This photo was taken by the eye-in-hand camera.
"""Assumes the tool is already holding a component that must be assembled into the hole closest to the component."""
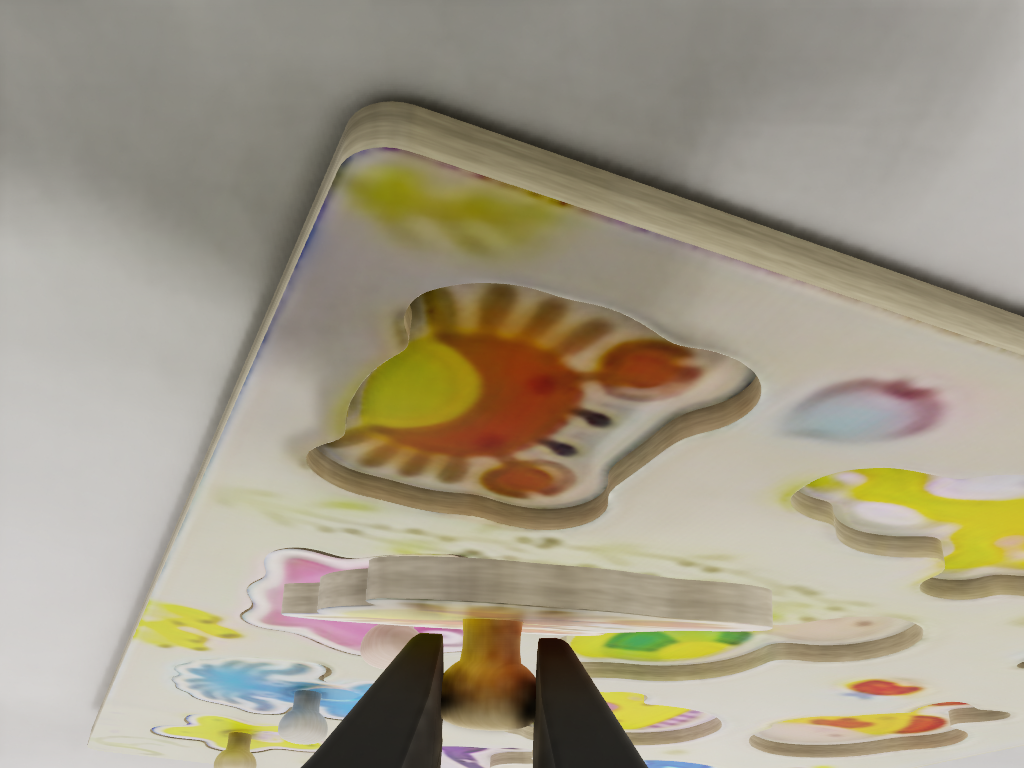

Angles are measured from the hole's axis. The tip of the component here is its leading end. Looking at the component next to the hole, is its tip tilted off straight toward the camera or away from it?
Its tip is tilted off toward the camera.
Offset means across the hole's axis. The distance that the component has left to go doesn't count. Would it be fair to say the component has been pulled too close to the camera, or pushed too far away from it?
pulled
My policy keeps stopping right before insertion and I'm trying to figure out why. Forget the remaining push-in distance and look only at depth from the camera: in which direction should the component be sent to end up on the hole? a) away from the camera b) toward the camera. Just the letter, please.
a
